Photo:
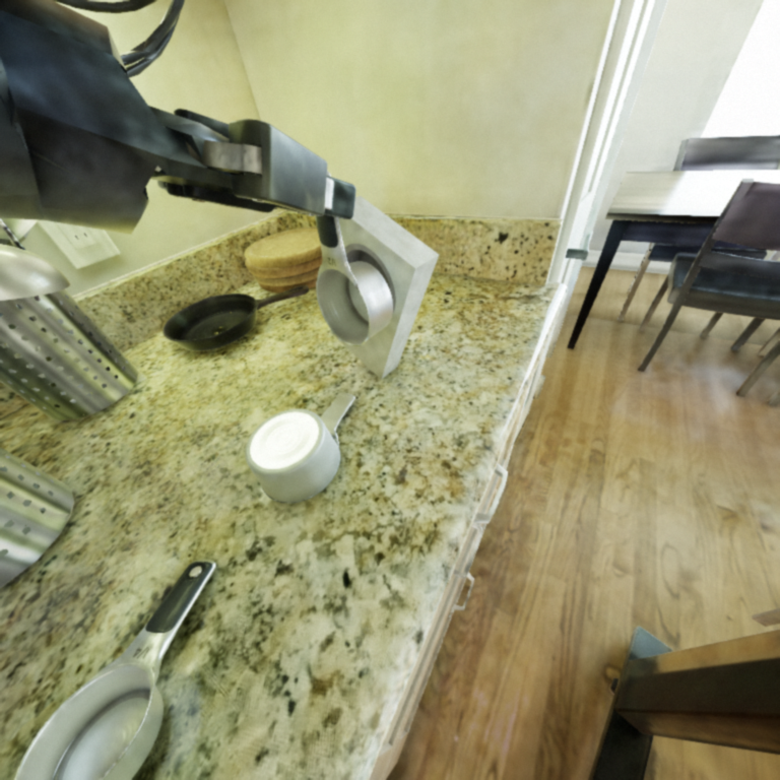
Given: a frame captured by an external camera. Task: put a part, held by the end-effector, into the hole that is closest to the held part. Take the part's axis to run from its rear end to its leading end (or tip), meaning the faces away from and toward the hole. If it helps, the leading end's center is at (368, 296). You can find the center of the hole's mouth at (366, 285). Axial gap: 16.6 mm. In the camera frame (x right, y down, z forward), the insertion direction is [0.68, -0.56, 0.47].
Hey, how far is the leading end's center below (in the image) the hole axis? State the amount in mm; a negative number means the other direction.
10.4
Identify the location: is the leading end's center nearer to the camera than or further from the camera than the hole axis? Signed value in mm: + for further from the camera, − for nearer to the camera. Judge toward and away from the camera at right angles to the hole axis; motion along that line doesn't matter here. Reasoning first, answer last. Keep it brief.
Leading end at (368, 296), hole at (366, 285)
Gap along the axis ≈ 16.6 mm
Pushed straight in, it lands at (380, 289)
Its miss has a component of 11.0 px nearer to the camera
Scale that way ≈ 0.59 px/mm
Offset = 11.0 / 0.59 = 18.6 mm
Answer: -18.6
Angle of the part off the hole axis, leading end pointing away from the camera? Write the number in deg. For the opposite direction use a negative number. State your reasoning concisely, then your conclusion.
Leading end at (368, 296)
30 mm back along its center line: (345, 307)
If it were straight, that would be at (345, 310)
The difference has a component of 0.9 px nearer to the camera
At about 0.55 px/mm, that's 0.9 / 0.55 = 1.6 mm
Its rear end leans asin(1.6 / 30) = 3° that way, so its leading end points further from the camera
Answer: 3
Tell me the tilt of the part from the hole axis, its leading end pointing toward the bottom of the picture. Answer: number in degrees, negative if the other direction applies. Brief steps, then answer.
Leading end at (368, 296)
30 mm back along its center line: (345, 307)
If it were straight, that would be at (345, 310)
The difference has a component of 2.5 px toward the top of the picture
At about 1.15 px/mm, that's 2.5 / 1.15 = 2.2 mm
Its rear end leans asin(2.2 / 30) = 4° that way, so its leading end points toward the bottom of the picture
Answer: 4
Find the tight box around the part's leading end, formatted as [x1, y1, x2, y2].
[346, 261, 393, 328]
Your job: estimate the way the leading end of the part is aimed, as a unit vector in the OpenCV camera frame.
[0.68, -0.50, 0.54]
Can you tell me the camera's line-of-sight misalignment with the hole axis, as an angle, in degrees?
54
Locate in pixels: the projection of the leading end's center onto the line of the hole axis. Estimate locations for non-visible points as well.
(354, 292)
